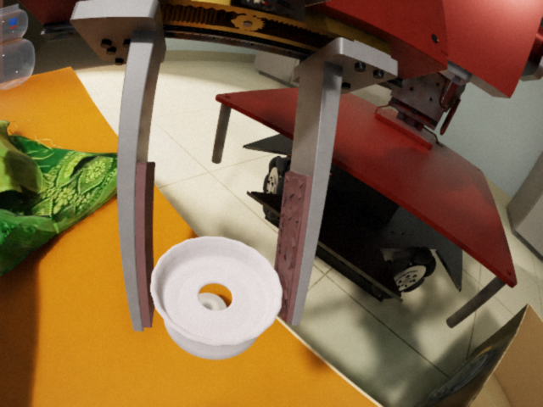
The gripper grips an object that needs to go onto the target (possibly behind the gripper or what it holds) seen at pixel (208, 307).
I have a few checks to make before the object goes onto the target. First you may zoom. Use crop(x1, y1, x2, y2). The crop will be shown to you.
crop(150, 250, 290, 390)
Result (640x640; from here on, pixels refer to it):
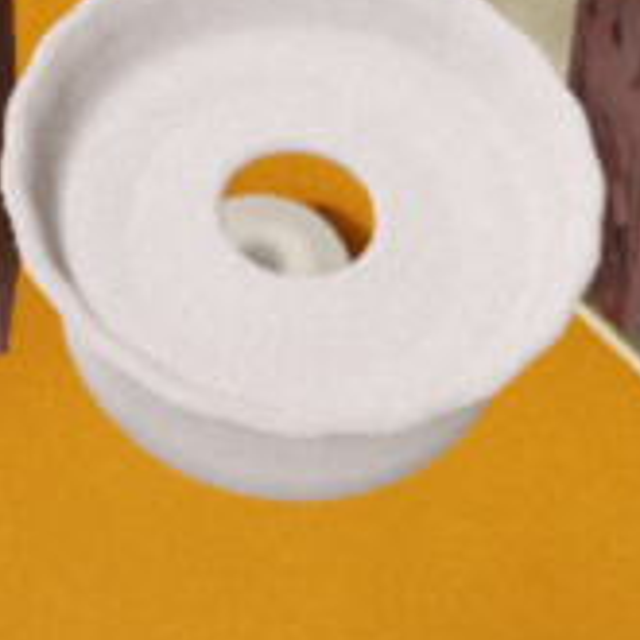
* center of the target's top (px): (264, 264)
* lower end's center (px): (287, 291)
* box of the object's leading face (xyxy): [60, 113, 510, 501]
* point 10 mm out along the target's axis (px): (271, 213)
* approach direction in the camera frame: [-0.26, 0.75, 0.60]
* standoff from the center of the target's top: 1.3 mm
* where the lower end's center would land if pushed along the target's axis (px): (286, 296)

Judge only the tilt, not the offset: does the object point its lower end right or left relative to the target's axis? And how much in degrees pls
right, 1°

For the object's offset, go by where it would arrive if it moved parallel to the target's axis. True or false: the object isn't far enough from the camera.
True

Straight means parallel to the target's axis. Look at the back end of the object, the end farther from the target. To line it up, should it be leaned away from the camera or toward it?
Toward it

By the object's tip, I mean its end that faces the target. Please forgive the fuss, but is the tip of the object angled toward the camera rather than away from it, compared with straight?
Yes
